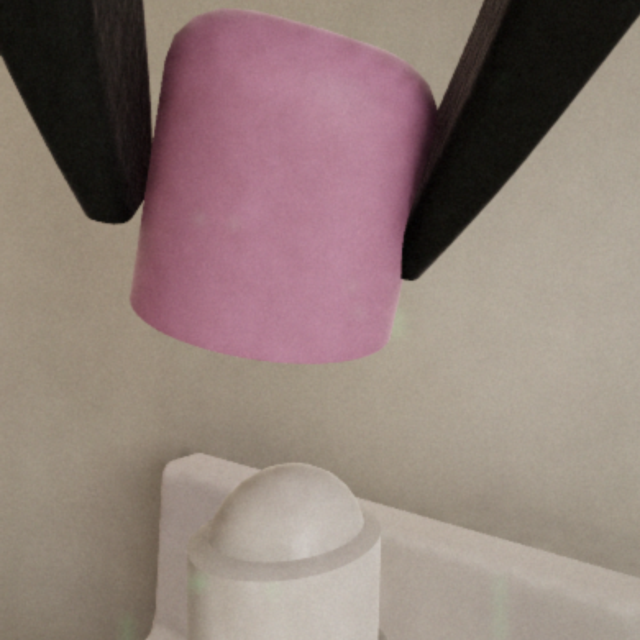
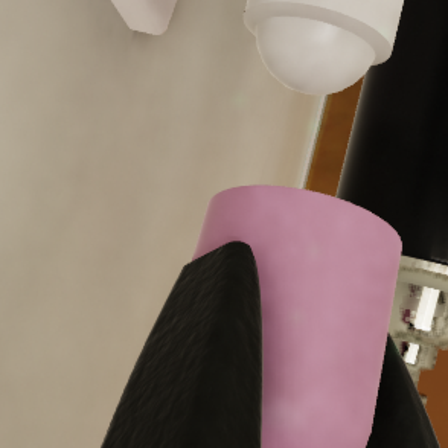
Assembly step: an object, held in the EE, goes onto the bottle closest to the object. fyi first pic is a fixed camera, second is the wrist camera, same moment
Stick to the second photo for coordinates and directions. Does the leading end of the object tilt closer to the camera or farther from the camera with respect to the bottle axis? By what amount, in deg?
15 deg farther

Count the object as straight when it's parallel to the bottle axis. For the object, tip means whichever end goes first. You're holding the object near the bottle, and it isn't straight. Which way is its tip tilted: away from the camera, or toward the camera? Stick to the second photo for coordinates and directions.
away

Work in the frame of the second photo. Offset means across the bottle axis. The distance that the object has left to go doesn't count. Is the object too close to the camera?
Yes.

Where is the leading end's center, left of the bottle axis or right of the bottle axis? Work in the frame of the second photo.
Right

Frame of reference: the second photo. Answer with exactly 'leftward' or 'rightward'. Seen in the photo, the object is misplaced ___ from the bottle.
rightward
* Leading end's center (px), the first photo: (269, 313)
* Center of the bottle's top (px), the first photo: (289, 468)
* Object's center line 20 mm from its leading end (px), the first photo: (293, 185)
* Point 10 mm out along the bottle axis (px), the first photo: (289, 409)
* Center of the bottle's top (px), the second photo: (303, 90)
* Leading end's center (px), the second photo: (303, 228)
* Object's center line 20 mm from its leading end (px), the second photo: (280, 334)
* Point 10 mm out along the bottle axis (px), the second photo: (291, 138)
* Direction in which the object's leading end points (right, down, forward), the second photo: [0.21, -0.88, 0.43]
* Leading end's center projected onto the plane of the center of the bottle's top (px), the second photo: (336, 94)
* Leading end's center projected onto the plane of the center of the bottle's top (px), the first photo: (267, 484)

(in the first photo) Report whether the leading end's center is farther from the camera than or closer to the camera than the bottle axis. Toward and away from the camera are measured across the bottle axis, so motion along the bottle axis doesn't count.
Closer

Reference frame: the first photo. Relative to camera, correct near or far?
Far
